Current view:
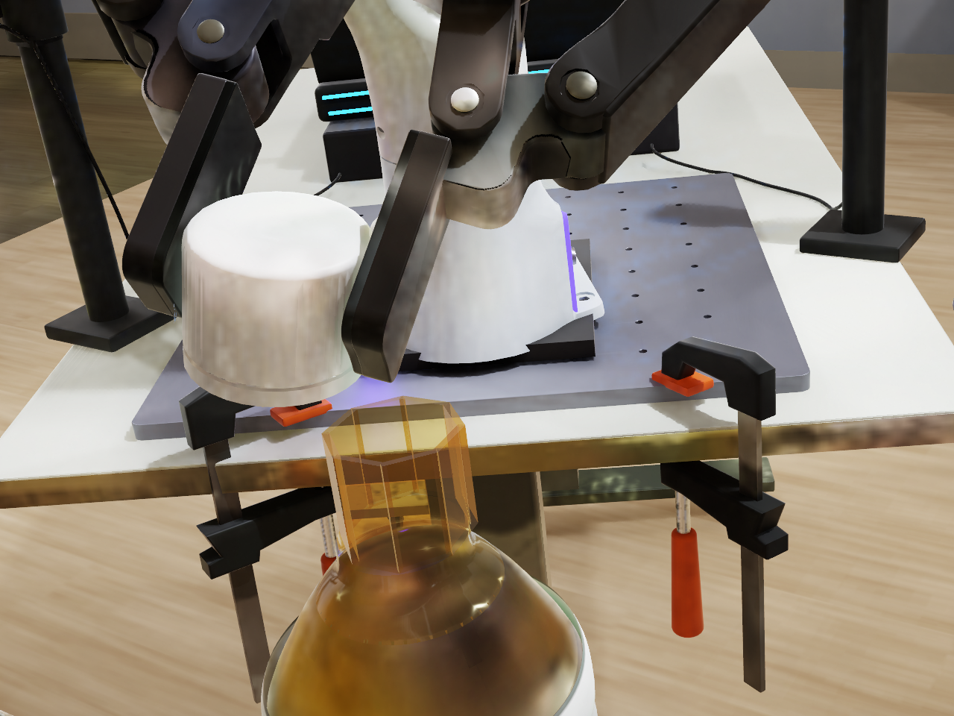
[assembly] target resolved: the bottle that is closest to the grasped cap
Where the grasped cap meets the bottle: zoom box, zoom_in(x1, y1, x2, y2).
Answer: zoom_in(20, 90, 570, 640)
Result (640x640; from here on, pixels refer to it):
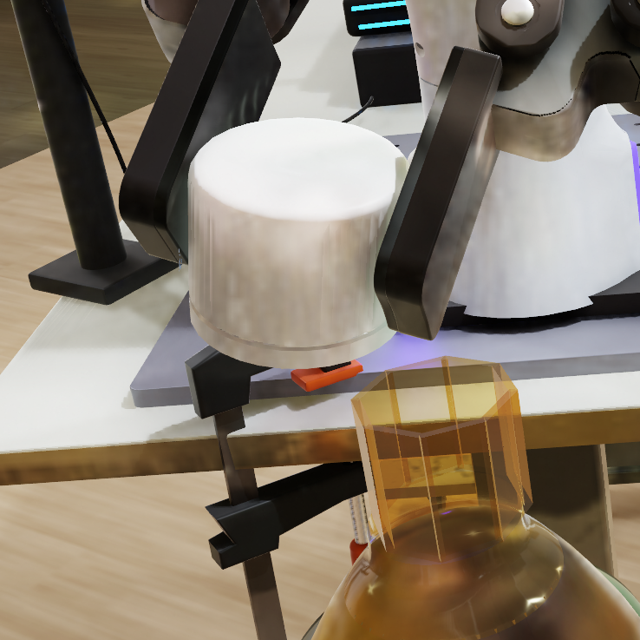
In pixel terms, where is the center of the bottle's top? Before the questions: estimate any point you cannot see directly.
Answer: (433, 394)
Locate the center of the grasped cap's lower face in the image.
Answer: (298, 308)
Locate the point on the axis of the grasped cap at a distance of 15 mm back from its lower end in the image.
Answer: (298, 221)
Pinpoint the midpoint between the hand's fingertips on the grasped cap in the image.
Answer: (273, 278)
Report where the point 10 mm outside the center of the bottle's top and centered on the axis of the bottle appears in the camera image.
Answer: (424, 338)
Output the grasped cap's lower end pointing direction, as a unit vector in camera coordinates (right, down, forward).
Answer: [-0.09, 0.83, 0.56]
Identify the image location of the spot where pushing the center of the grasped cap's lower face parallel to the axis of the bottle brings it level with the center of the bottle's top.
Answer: (321, 426)
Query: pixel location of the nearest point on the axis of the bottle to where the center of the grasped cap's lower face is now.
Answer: (414, 278)
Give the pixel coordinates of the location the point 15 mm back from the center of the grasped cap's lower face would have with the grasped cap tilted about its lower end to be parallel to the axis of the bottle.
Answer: (279, 214)
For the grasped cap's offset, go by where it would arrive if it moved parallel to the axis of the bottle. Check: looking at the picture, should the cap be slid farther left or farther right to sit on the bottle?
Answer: Farther right
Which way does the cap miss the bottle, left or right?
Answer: left
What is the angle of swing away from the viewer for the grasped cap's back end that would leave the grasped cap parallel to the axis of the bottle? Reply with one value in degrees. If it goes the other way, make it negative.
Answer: 10.6
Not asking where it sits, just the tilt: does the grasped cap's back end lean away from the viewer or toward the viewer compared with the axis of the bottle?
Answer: toward
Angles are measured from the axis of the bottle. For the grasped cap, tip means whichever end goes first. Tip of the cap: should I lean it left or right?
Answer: Right.
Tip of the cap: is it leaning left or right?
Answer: Left.
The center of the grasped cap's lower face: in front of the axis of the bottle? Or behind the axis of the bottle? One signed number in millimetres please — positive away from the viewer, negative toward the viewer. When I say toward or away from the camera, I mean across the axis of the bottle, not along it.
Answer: -3.6
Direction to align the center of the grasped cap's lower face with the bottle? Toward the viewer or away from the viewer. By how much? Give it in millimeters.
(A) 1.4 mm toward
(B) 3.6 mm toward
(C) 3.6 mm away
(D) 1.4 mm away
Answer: C
